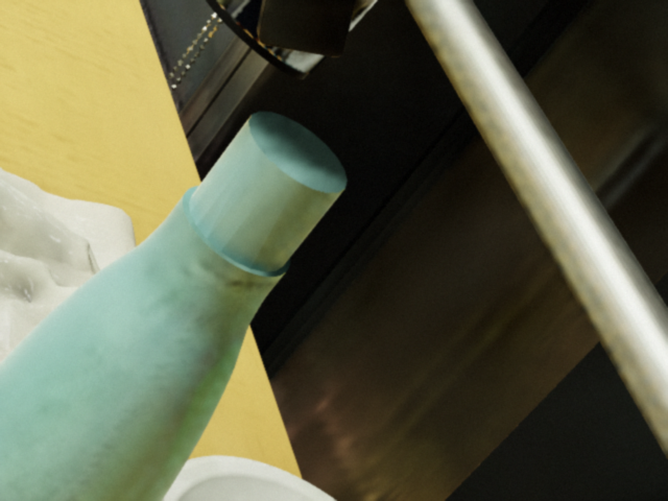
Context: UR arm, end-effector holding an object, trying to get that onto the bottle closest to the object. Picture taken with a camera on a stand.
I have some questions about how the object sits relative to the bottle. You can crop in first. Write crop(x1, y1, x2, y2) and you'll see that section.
crop(40, 0, 430, 390)
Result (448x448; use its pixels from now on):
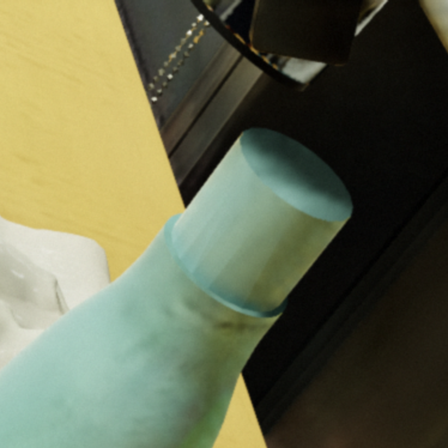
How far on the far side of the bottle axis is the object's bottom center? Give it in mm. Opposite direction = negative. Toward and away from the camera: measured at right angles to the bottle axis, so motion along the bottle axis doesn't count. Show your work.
Bottom at [244, 38], bottle at [297, 173]
Gap along the axis ≈ 17.8 mm
Pushed straight on, it lands at [202, 95]
Its miss has a component of 4.7 px further from the camera
Scale that way ≈ 1.69 px/mm
Offset = 4.7 / 1.69 = 2.8 mm
Answer: 2.8
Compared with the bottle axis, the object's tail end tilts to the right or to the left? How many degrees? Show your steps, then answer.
Bottom at [244, 38]
10 mm back along its center line: [272, 5]
If it were straight, that would be at [268, 4]
The difference has a component of 3.6 px to the right
At about 4.41 px/mm, that's 3.6 / 4.41 = 0.8 mm
Its tail end leans asin(0.8 / 10) = 5° that way, so its bottom points to the left
Answer: Right, 5°
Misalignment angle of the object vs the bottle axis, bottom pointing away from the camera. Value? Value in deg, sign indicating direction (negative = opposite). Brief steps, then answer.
If it were straight, the object would be seen about 69° from end-on
It's seen about 79° from end-on
Its tail end leans 79 - 69 = 10° further from the camera, so its bottom points nearer to the camera
Answer: -10
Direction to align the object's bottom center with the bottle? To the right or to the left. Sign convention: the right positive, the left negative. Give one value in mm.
28.7
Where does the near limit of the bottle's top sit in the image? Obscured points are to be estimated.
[282, 197]
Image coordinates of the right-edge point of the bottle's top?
[352, 214]
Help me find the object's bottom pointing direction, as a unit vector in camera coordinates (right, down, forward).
[-0.66, 0.70, 0.27]
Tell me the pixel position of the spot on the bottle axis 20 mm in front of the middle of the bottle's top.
[346, 110]
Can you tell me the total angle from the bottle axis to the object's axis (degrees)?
11°
